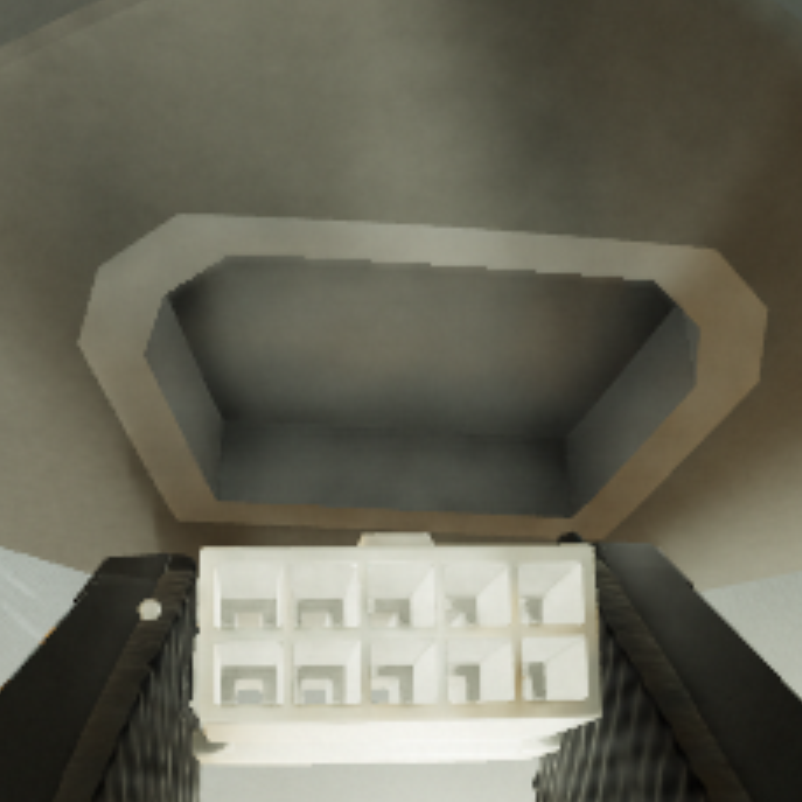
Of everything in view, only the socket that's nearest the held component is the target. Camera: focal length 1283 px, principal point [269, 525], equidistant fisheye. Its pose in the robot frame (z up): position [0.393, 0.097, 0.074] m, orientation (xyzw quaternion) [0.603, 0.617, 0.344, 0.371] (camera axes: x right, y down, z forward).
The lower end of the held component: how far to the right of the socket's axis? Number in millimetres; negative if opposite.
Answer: -2.7
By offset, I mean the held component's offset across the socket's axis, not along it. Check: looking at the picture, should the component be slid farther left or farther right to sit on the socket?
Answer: Farther right
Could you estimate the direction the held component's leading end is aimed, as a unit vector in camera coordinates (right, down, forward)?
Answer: [-0.01, -0.97, 0.24]
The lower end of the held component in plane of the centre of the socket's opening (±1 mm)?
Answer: No
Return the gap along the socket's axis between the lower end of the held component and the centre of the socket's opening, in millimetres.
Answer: 8.8 mm
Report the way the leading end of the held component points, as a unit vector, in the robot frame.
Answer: [-0.26, -0.05, -0.96]
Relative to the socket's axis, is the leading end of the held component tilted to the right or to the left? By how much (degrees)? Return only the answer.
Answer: Left, 1 degree
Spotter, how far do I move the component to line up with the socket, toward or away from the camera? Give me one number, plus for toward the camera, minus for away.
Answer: +5.9 mm
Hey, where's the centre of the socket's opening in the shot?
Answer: [419, 404]
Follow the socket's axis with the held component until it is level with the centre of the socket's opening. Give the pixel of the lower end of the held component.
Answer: [379, 453]
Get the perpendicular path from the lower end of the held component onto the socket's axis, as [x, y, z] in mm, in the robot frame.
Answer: [-6.1, 2.1, 0.0]
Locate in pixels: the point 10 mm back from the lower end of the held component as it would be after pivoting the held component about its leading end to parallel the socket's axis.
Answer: [378, 715]
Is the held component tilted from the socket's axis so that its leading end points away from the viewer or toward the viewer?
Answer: Toward
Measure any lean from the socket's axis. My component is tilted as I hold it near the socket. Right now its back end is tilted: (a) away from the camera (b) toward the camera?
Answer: a
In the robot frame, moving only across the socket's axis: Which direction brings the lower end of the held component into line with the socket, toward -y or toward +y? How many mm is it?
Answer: +y, 2.1 mm
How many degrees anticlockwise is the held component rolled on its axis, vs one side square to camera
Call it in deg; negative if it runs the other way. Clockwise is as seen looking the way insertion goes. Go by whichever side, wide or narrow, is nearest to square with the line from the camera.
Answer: -6
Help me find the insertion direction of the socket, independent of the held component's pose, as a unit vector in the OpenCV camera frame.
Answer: [0.04, -0.87, 0.49]
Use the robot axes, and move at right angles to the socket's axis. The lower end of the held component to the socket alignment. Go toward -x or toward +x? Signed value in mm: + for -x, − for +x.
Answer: +6.1
